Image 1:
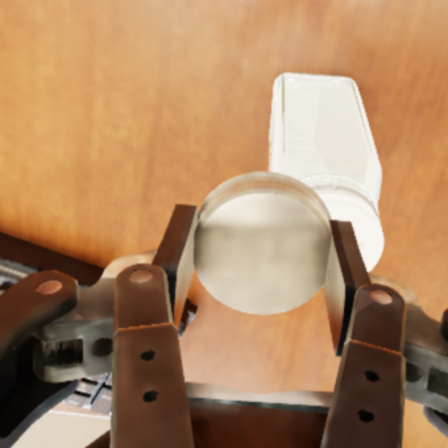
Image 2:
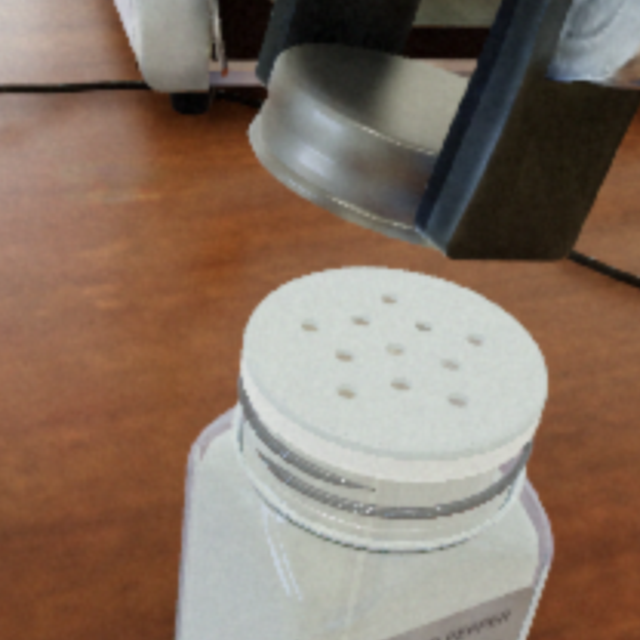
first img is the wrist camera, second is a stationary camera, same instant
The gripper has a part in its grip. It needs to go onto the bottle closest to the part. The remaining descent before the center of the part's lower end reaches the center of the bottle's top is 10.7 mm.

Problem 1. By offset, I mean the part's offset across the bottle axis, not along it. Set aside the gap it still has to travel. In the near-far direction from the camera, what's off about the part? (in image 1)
It's too near the camera.

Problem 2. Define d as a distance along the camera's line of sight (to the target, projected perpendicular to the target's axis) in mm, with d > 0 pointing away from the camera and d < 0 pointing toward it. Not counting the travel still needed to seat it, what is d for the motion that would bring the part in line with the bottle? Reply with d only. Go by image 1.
15.6

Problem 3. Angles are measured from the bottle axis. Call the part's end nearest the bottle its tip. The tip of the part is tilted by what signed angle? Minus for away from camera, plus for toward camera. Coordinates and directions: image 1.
-12.3°

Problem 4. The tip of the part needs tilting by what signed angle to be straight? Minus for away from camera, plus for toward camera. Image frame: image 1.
+12.3°
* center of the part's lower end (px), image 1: [264, 235]
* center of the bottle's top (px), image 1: [327, 247]
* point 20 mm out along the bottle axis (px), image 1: [332, 290]
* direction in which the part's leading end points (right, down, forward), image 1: [0.00, -0.28, 0.96]
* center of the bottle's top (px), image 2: [396, 348]
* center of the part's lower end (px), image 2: [397, 179]
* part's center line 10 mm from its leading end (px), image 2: [421, 114]
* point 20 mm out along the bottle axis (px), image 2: [422, 214]
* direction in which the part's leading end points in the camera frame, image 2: [-0.28, 0.84, 0.47]
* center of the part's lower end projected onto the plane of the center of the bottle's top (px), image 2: [386, 242]
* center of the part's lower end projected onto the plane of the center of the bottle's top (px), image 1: [264, 214]
